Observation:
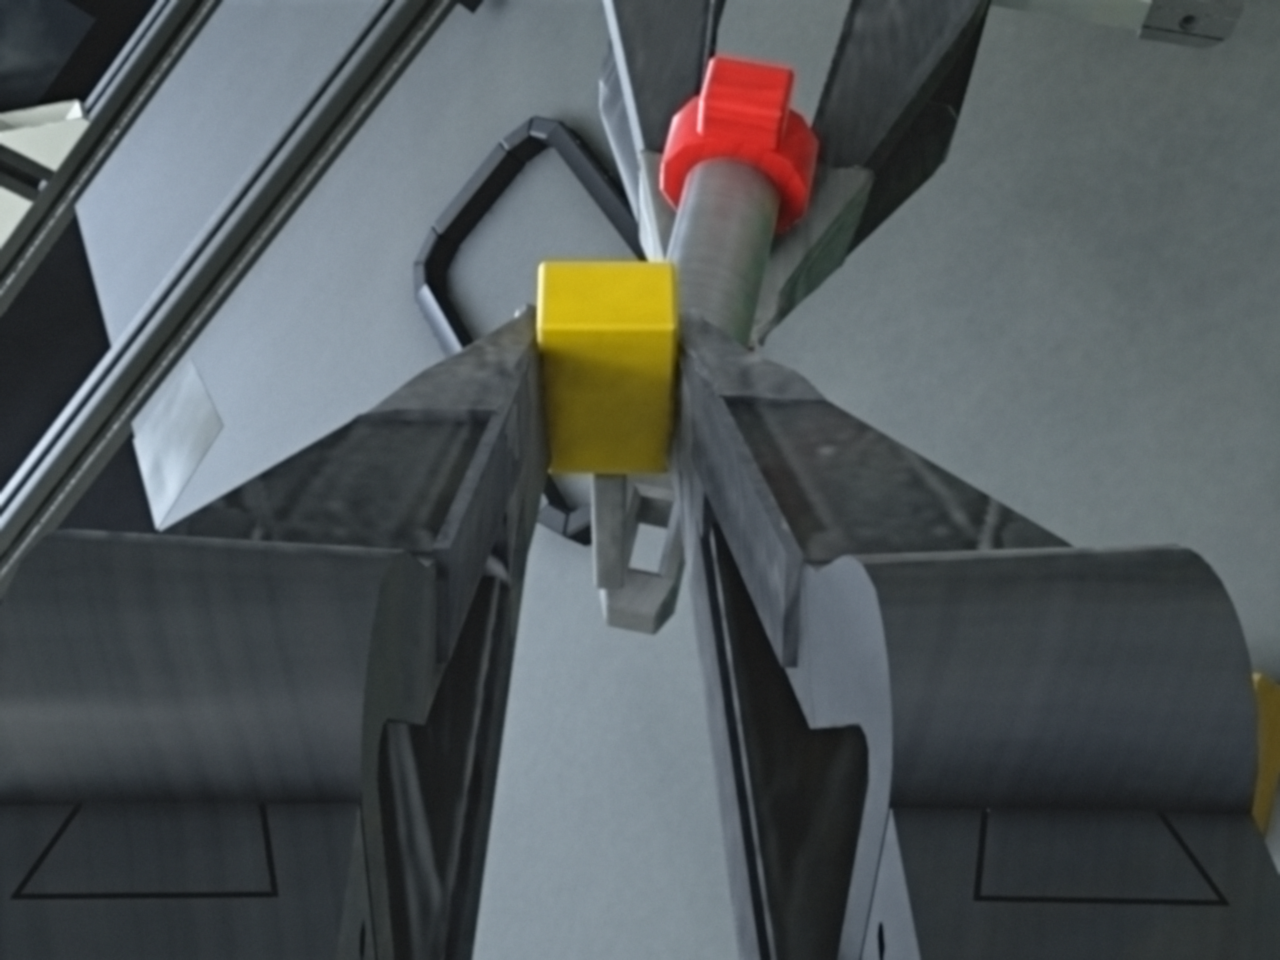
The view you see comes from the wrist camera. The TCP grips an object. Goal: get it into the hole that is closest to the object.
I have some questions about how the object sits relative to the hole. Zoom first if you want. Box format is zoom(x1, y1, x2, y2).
zoom(420, 360, 790, 730)
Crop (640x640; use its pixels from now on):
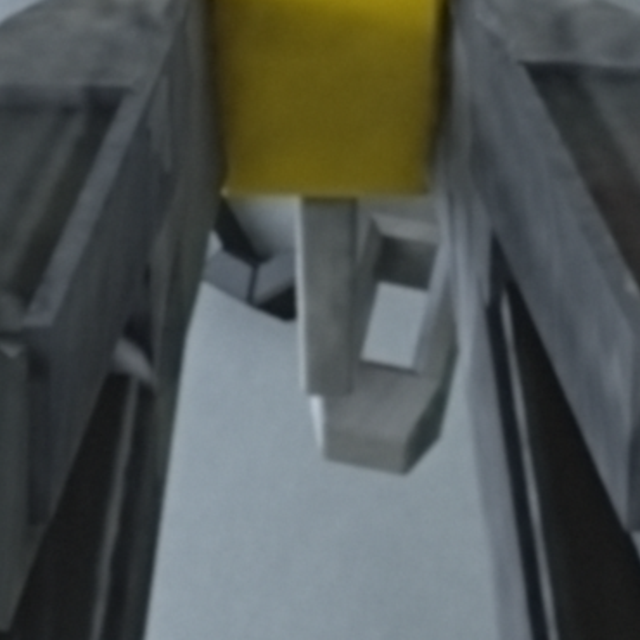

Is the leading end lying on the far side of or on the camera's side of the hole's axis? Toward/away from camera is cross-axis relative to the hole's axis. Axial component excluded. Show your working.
Leading end at [329, 373], hole at [396, 293]
Gap along the axis ≈ 1.6 mm
Pushed straight in, it lands at [329, 384]
Its miss has a component of 92.3 px towards the camera
Scale that way ≈ 13.57 px/mm
Offset = 92.3 / 13.57 = 6.8 mm
Answer: Camera's side

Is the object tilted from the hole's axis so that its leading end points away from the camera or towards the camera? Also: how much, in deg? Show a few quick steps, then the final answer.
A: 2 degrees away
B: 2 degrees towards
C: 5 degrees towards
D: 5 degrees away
If it were straight, the object would be seen about 26° from end-on
It's seen about 31° from end-on
Its back end leans 31 - 26 = 5° away from the camera, so its leading end points towards the camera
Answer: C

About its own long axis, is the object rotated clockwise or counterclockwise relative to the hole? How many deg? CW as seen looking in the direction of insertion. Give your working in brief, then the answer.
Across its leading end, its midline runs from [302, 373] to [356, 373]
Matched to the hole, that would run from [302, 368] to [355, 378]
So it's rolled about 13° counterclockwise
Answer: 13 degrees counterclockwise

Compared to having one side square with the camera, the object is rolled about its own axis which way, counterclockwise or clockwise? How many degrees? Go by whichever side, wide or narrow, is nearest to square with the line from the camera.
1 degree clockwise

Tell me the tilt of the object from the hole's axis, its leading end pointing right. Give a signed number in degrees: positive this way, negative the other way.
0
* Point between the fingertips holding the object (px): [331, 48]
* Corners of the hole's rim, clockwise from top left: [378, 222], [445, 235], [414, 367], [346, 353]
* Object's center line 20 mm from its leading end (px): [327, 199]
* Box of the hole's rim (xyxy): [346, 222, 445, 367]
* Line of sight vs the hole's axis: 28 degrees
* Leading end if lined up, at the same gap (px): [396, 282]
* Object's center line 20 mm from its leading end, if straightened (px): [329, 223]
